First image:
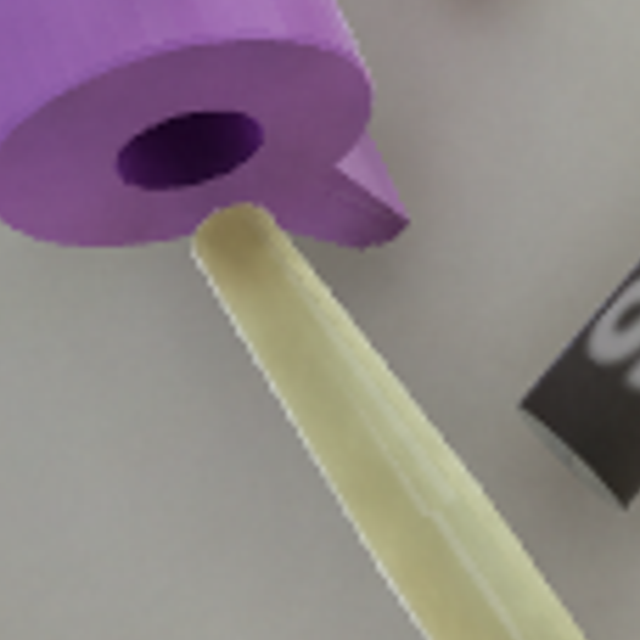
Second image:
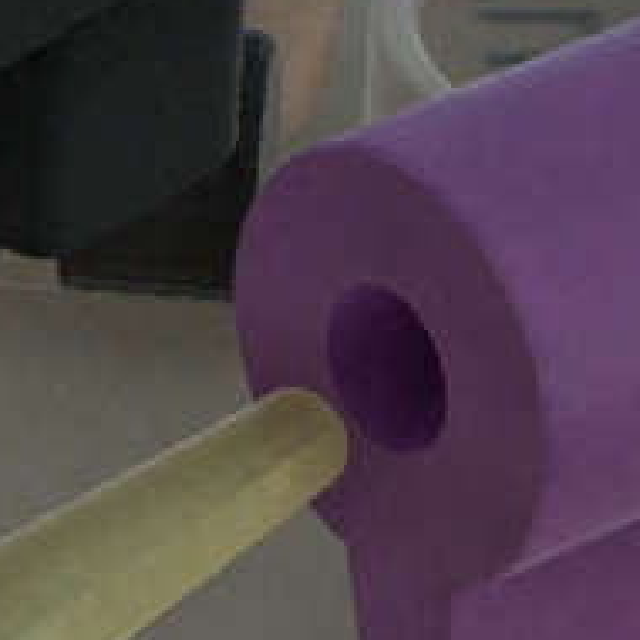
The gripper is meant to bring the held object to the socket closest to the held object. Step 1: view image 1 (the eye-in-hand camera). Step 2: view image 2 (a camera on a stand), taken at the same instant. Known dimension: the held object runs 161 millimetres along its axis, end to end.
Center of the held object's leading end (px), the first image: [223, 222]
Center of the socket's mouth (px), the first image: [190, 151]
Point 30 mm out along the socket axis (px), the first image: [330, 468]
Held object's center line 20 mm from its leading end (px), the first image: [355, 409]
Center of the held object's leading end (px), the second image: [315, 429]
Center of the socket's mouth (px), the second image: [386, 370]
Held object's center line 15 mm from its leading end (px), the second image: [176, 522]
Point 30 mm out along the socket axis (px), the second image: [48, 510]
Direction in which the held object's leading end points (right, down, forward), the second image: [0.62, -0.41, 0.66]
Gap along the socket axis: 5.5 mm
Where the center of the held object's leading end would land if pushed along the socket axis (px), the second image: [375, 404]
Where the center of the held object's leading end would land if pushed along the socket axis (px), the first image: [199, 167]
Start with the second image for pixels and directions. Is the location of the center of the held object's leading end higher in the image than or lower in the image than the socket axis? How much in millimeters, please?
1.9 mm lower
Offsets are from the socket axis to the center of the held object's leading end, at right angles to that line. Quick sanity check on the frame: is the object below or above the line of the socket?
Below
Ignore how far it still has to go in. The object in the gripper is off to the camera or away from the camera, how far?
Away from the camera, 2.6 mm.
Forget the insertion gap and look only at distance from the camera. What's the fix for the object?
Move it toward the camera.
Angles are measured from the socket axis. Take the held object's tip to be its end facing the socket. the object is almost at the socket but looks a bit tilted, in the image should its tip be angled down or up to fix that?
its tip should be angled down.
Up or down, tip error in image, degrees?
Up 8.2°
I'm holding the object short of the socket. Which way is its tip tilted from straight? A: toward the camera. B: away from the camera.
B
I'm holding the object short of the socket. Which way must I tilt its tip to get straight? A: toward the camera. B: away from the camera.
A
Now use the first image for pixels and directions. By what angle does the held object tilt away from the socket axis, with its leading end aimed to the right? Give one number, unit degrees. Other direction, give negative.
-10.4
